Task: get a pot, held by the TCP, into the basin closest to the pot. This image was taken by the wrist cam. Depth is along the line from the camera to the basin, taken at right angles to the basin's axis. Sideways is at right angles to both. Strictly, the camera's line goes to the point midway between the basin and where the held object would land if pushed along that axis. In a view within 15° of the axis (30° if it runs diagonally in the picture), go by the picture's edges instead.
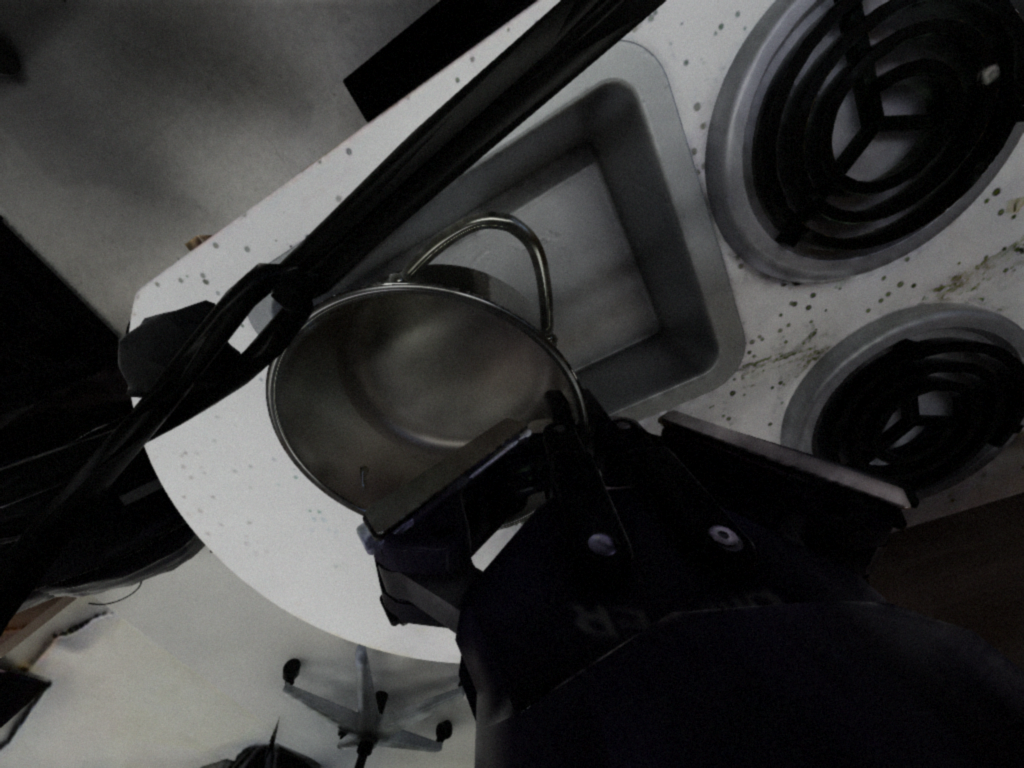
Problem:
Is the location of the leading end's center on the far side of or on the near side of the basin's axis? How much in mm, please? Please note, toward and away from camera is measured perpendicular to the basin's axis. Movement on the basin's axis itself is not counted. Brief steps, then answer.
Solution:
Leading end at (455, 366), basin at (495, 334)
Gap along the axis ≈ 16.2 mm
Pushed straight in, it lands at (460, 357)
Its miss has a component of 35.5 px to the far side
Scale that way ≈ 1.6 px/mm
Offset = 35.5 / 1.6 = 22.2 mm
Answer: 22.2 mm to the far side
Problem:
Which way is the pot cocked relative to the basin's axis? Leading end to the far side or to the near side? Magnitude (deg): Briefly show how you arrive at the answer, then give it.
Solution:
If it were straight, the pot would be seen about 23° from end-on
It's seen about 31° from end-on
Its rear end leans 31 - 23 = 8° to the far side, so its leading end points to the near side
Answer: 8 degrees to the near side
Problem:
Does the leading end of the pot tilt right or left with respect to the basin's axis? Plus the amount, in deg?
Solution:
4 degrees left
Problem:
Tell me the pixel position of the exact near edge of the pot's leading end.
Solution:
(490, 283)
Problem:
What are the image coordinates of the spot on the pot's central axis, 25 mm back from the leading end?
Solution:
(447, 391)
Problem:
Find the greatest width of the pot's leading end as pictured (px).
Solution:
188
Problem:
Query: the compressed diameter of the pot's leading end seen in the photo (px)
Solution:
159
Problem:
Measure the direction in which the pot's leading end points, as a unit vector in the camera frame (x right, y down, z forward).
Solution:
[0.02, -0.54, 0.84]
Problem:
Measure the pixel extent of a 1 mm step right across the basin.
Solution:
1.7
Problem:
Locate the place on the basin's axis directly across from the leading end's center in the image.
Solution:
(493, 342)
